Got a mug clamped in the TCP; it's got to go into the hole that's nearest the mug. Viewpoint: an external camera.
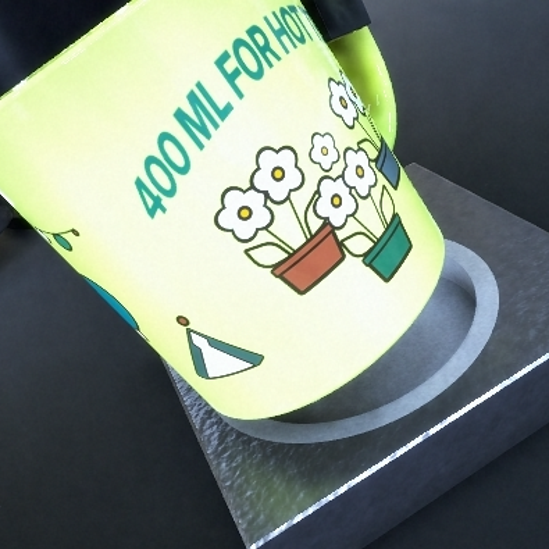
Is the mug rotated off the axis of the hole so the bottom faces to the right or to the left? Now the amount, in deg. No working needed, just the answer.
right, 13°

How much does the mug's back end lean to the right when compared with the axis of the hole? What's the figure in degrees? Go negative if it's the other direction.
-13

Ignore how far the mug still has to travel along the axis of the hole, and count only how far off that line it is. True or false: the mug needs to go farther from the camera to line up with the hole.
True

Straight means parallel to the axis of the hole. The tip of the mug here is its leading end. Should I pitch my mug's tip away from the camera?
Yes.
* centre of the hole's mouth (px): (346, 322)
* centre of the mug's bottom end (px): (321, 309)
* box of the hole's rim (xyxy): [224, 245, 475, 423]
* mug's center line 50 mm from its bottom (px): (217, 176)
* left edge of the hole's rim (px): (225, 375)
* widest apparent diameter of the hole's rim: 265 px
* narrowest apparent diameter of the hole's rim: 157 px
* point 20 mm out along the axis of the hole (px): (326, 274)
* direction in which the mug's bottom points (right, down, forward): [0.53, 0.72, 0.45]
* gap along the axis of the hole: 16.8 mm
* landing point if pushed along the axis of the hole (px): (339, 350)
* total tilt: 14°
